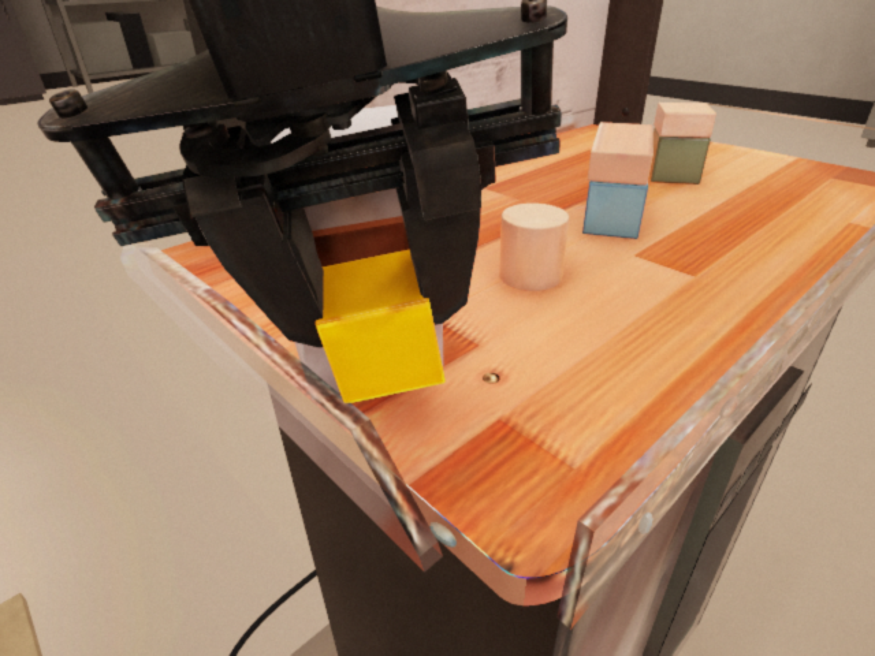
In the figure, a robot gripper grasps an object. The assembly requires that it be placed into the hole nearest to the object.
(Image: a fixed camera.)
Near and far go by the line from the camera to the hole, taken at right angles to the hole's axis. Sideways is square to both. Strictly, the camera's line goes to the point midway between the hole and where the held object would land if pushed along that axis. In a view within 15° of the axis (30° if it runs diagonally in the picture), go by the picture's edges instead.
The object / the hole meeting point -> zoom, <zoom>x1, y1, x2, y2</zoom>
<zoom>250, 160, 470, 380</zoom>
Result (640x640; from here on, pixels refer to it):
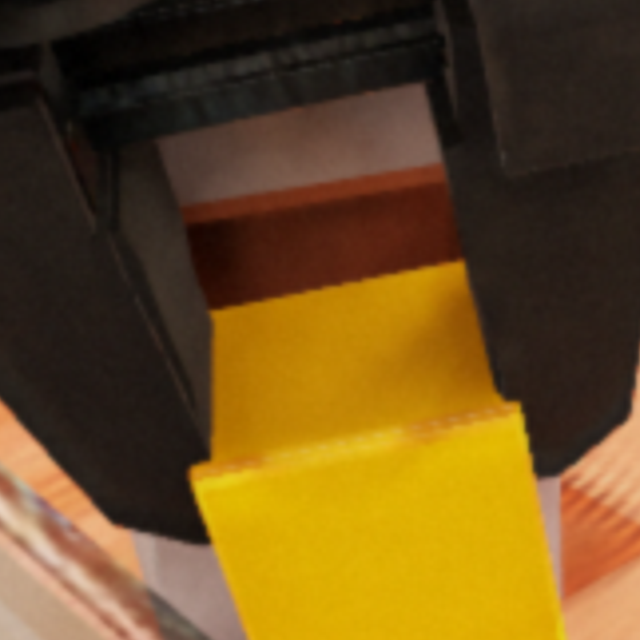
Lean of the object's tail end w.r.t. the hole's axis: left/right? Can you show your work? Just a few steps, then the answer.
Leading end at (371, 399)
20 mm back along its center line: (386, 516)
If it were straight, that would be at (431, 496)
The difference has a component of 48.7 px left
At about 10.54 px/mm, that's 48.7 / 10.54 = 4.6 mm
Its tail end leans asin(4.6 / 20) = 13° that way, so its leading end points right
So: left
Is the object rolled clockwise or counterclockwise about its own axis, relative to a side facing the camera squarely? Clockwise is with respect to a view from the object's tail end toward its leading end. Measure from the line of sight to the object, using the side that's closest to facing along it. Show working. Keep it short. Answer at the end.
Across its leading end, its midline runs from (234, 428) to (507, 370)
Square to the camera, that would run from (231, 415) to (509, 383)
So it's rolled about 6° counterclockwise
So: counterclockwise
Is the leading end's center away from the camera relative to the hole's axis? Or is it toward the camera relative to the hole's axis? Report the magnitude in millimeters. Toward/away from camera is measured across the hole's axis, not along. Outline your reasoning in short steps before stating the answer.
Leading end at (371, 399), hole at (354, 345)
Gap along the axis ≈ 4.8 mm
Pushed straight in, it lands at (358, 378)
Its miss has a component of 30.7 px away from the camera
Scale that way ≈ 8.09 px/mm
Offset = 30.7 / 8.09 = 3.8 mm
So: away, 3.8 mm
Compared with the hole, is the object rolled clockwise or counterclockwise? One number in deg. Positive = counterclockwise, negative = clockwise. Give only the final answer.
8
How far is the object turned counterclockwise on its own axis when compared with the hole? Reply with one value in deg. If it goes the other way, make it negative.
8
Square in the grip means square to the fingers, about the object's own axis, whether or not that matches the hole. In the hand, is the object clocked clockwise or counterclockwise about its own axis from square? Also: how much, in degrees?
0 deg
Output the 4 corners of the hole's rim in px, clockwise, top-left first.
(176, 226), (492, 171), (504, 445), (222, 510)
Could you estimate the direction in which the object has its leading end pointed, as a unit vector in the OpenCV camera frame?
[-0.15, -0.60, 0.78]
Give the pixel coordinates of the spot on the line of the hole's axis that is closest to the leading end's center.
(366, 365)
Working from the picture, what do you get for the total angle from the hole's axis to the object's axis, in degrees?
13 deg
